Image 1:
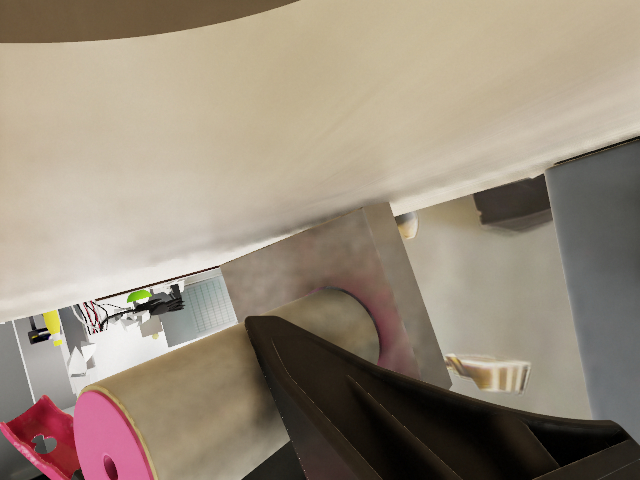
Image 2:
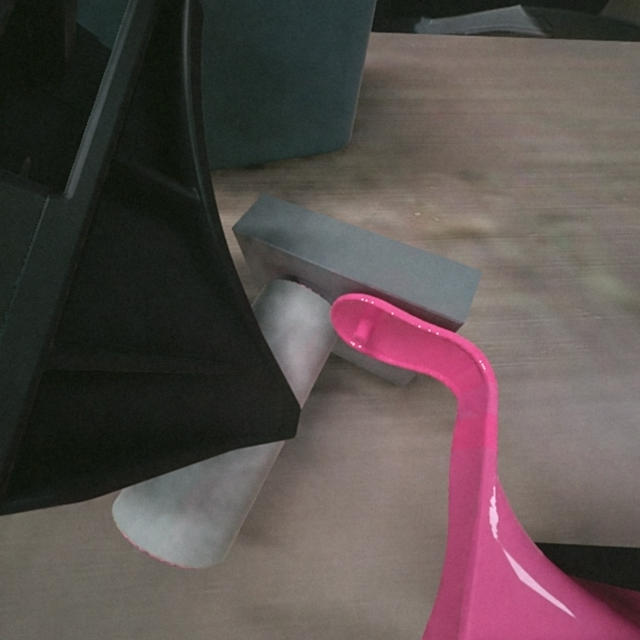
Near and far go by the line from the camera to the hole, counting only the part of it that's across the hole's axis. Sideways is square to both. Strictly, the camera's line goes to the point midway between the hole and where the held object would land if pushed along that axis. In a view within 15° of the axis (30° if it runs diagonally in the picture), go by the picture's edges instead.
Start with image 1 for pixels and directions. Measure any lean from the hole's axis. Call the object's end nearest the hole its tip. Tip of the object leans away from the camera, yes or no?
No
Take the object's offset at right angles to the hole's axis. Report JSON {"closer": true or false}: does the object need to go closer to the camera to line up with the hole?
{"closer": false}
